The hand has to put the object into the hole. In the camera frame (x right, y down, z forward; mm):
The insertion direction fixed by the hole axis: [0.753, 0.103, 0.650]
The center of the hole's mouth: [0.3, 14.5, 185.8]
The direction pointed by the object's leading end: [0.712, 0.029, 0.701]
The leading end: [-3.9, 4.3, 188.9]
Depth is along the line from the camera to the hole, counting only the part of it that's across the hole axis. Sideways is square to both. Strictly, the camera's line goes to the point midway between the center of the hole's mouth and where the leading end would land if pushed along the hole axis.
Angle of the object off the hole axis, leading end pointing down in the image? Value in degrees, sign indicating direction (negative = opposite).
-4.1
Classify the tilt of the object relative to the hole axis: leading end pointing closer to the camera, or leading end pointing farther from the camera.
farther
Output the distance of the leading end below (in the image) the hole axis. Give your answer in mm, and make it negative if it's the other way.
-10
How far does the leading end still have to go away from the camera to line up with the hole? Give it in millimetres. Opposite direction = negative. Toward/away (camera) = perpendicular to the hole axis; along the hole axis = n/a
-5
